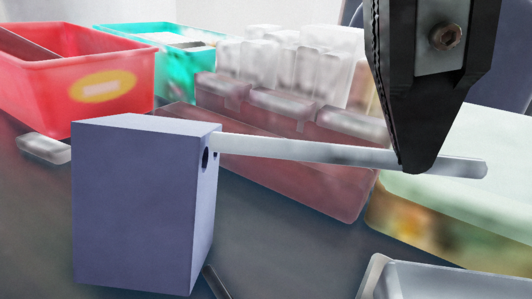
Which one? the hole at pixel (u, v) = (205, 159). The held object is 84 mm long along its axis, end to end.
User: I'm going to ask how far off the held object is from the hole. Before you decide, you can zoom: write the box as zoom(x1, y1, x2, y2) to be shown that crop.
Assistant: zoom(170, 70, 300, 200)
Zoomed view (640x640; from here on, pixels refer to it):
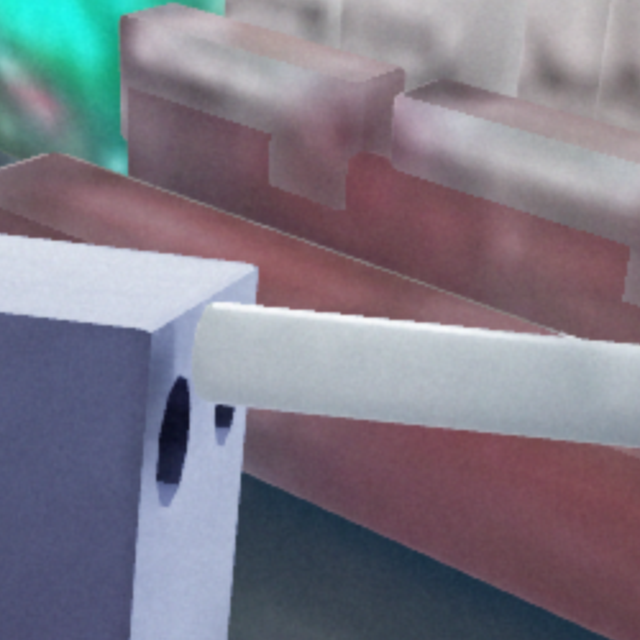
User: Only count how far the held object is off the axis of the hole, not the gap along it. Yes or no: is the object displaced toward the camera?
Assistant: Yes
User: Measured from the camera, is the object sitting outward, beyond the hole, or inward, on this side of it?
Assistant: Inward
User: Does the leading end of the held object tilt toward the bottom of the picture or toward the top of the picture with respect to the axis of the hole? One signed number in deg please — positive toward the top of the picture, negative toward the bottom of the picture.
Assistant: -1
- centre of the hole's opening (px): x=174, y=441
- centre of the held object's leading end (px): x=200, y=351
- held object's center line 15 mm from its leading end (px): x=434, y=375
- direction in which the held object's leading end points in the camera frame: [-0.99, -0.10, 0.02]
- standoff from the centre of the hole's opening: 2.3 mm
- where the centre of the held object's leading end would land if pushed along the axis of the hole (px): x=165, y=347
